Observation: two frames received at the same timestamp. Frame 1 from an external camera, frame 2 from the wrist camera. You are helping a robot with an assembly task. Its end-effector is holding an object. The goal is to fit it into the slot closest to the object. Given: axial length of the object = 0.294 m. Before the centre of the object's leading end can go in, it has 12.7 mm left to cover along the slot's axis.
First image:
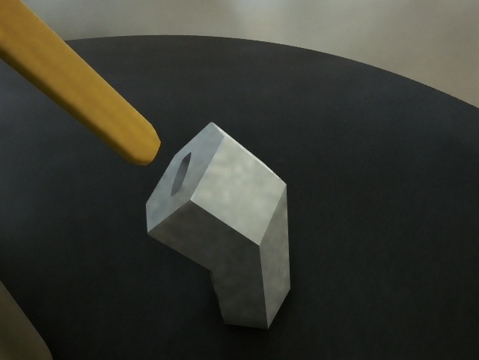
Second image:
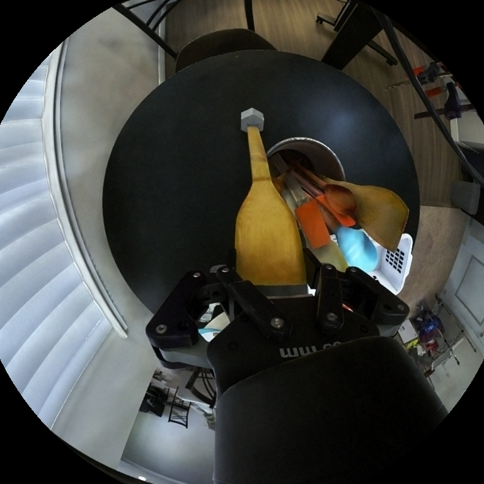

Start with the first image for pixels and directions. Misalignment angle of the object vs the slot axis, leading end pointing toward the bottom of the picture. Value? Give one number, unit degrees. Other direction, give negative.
5

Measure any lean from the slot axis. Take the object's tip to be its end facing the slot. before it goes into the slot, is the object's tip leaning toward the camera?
no

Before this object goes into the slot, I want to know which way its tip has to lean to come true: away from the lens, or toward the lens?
Toward the lens
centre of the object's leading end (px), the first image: [153, 153]
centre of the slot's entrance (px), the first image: [181, 173]
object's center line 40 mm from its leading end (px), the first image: [52, 68]
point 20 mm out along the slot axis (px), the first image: [135, 141]
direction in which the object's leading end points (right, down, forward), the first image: [0.63, 0.60, 0.50]
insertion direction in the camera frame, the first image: [0.73, 0.54, 0.41]
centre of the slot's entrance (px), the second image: [252, 124]
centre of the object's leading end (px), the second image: [252, 127]
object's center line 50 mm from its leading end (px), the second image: [254, 138]
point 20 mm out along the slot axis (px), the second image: [252, 129]
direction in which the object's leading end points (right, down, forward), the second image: [-0.02, -0.85, 0.53]
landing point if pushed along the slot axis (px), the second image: [252, 124]
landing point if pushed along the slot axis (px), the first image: [181, 172]
